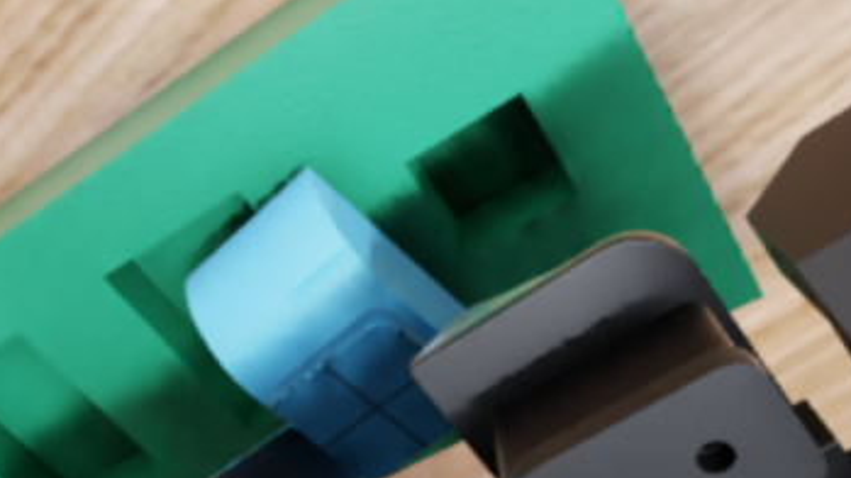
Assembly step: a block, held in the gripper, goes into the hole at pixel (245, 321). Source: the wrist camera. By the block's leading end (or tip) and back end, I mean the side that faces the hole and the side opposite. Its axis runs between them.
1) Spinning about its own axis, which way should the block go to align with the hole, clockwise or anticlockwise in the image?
It should go clockwise.
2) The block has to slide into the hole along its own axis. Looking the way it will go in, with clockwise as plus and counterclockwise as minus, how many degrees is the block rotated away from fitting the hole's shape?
-11°
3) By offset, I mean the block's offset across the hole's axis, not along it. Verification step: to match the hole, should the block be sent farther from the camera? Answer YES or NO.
YES
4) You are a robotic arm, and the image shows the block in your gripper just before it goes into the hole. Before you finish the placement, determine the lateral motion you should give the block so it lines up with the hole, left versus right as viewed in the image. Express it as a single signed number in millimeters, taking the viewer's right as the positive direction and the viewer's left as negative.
-18.1 mm
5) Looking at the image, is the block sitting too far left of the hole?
No
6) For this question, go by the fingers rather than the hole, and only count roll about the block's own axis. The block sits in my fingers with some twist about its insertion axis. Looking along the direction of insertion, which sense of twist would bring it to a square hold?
Clockwise
